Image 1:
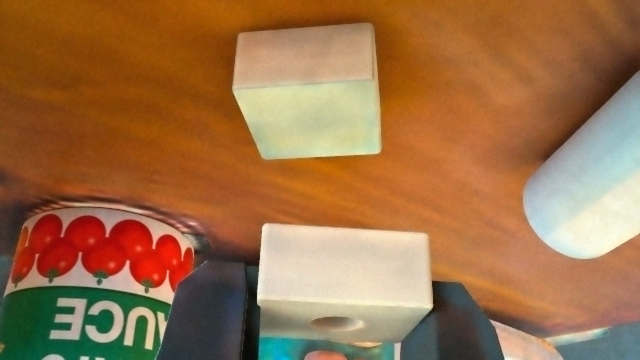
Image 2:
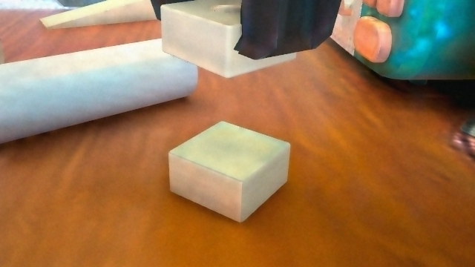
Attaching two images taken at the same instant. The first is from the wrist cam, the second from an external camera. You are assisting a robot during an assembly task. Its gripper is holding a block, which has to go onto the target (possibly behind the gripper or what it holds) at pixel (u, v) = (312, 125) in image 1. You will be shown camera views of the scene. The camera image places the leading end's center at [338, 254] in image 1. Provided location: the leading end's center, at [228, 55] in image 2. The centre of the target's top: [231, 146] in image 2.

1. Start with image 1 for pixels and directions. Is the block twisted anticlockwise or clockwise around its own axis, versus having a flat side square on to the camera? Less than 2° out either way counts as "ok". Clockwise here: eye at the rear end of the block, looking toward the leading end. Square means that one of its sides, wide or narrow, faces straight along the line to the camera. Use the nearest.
Clockwise
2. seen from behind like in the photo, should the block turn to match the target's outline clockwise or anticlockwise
anticlockwise
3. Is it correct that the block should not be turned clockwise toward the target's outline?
Yes
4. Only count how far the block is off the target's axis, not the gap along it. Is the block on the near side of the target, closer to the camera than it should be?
No
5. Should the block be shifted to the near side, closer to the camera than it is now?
Yes
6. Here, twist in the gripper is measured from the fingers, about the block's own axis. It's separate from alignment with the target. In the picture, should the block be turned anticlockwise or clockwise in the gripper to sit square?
clockwise
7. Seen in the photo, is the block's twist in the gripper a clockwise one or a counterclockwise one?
It's a counterclockwise twist.
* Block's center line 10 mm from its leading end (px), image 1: [337, 301]
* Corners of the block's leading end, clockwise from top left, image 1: [262, 221], [430, 231], [398, 280], [262, 272]
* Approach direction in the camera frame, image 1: [0.02, -0.89, 0.46]
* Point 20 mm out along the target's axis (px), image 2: [232, 90]
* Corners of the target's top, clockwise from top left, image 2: [165, 151], [221, 119], [292, 142], [243, 182]
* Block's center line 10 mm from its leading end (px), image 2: [229, 23]
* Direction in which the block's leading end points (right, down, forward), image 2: [-0.04, 0.89, 0.46]
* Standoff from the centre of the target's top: 28.7 mm
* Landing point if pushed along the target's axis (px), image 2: [226, 136]
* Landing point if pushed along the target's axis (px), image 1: [338, 135]
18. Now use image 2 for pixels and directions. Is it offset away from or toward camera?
Away
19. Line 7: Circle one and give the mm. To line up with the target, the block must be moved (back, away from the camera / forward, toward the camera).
Forward, toward the camera, 7.2 mm
